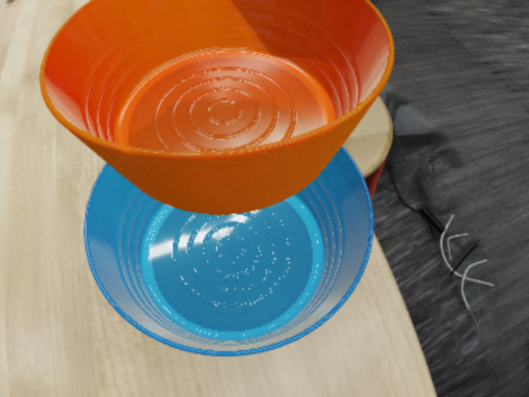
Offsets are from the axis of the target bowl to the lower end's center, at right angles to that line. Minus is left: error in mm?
3 mm
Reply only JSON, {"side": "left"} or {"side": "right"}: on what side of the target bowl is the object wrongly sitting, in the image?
{"side": "right"}
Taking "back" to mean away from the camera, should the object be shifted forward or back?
forward
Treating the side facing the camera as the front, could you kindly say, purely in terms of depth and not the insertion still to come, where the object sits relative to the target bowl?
Behind it
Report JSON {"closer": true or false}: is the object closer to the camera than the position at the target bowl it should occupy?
{"closer": false}
